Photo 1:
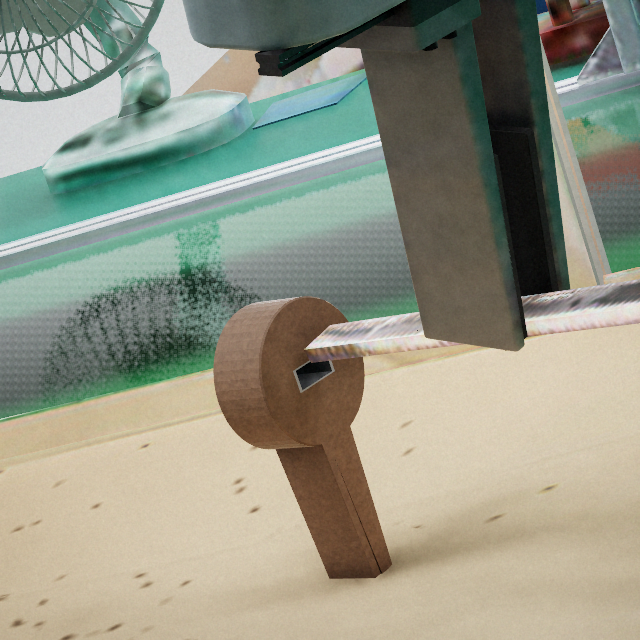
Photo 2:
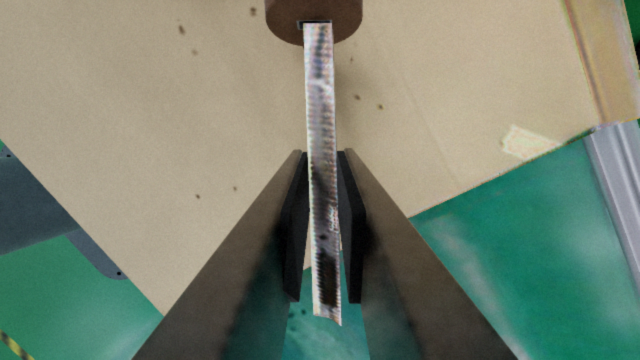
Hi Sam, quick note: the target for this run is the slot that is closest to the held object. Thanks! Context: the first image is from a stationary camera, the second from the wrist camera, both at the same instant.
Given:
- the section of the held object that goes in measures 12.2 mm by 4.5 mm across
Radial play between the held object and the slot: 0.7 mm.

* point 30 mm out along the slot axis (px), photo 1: [392, 363]
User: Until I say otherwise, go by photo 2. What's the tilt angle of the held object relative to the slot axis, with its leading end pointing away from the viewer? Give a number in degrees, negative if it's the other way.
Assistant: 1
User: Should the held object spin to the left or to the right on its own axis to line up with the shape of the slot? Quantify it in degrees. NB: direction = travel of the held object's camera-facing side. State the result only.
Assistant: right, 12°
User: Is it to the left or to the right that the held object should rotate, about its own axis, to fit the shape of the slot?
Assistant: right
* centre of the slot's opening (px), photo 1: [314, 371]
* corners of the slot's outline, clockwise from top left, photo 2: [298, 21], [329, 20], [329, 28], [299, 29]
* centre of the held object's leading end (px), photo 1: [318, 344]
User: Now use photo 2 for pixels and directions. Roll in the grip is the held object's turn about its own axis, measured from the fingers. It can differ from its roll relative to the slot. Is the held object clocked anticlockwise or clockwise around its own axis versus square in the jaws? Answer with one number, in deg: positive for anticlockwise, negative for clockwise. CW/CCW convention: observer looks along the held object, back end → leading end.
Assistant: 10
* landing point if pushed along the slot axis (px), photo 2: [318, 14]
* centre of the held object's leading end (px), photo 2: [318, 24]
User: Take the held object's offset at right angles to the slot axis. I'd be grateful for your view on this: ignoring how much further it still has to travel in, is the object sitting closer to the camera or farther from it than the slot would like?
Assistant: closer
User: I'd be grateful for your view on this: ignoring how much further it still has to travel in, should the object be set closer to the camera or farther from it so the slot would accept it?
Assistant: farther
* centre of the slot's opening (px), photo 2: [314, 24]
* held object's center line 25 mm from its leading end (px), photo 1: [383, 335]
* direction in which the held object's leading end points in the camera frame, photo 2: [-0.03, -0.99, -0.16]
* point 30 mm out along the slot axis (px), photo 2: [316, 95]
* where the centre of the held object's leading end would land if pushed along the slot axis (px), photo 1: [309, 345]
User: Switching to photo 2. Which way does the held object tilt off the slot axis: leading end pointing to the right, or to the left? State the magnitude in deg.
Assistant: 0°
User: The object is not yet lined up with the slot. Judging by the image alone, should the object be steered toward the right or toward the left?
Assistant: Toward the left
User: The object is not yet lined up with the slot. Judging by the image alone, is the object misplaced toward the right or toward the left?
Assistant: Toward the right
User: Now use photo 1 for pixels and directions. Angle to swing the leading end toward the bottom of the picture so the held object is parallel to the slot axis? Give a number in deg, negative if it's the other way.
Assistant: -1
